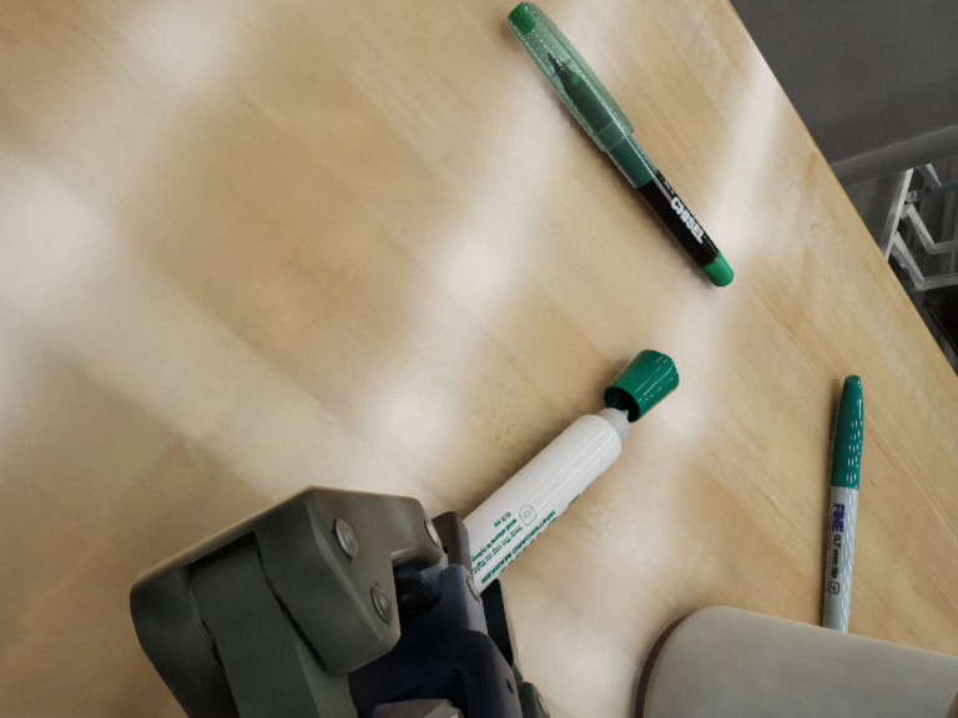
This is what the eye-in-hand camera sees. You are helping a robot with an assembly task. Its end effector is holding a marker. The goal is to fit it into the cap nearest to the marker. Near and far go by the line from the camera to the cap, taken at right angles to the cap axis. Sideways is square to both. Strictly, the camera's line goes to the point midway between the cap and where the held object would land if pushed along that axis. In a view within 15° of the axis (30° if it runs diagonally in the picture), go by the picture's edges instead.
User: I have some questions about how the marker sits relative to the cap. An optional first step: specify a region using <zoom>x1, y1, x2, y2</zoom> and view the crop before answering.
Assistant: <zoom>530, 360, 680, 510</zoom>
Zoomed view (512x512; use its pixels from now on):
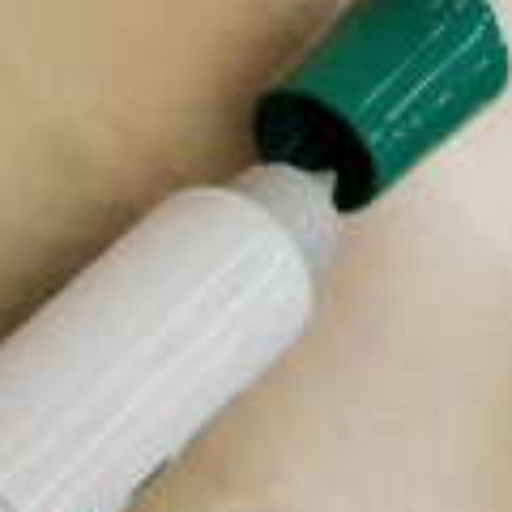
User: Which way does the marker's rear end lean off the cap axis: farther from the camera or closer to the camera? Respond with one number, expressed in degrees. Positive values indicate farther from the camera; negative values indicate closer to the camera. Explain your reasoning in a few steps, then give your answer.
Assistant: If it were straight, the marker would be seen about 52° from end-on
It's seen about 51° from end-on
Its rear end leans 52 - 51 = 1° closer to the camera, so its leading end points farther from the camera
Final answer: -1
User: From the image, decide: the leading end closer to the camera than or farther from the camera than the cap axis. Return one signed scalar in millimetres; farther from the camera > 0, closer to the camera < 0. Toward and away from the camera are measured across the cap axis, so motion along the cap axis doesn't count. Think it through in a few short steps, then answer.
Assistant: Leading end at (332, 173), cap at (312, 152)
Gap along the axis ≈ 0.3 mm
Pushed straight in, it lands at (334, 171)
Its miss has a component of 1.2 px closer to the camera
Scale that way ≈ 6.33 px/mm
Offset = 1.2 / 6.33 = 0.2 mm
Final answer: -0.2
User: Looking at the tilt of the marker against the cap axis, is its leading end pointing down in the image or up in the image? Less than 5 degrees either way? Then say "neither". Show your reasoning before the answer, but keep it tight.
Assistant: Leading end at (332, 173)
30 mm back along its center line: (145, 347)
If it were straight, that would be at (147, 353)
The difference has a component of 5.0 px up in the image
At about 11.14 px/mm, that's 5.0 / 11.14 = 0.4 mm
Its rear end leans asin(0.4 / 30) = 1° that way, so its leading end points down in the image
Final answer: neither
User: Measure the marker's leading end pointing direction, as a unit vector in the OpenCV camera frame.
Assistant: [0.68, -0.49, 0.54]
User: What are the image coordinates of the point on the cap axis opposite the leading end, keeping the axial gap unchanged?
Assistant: (311, 153)
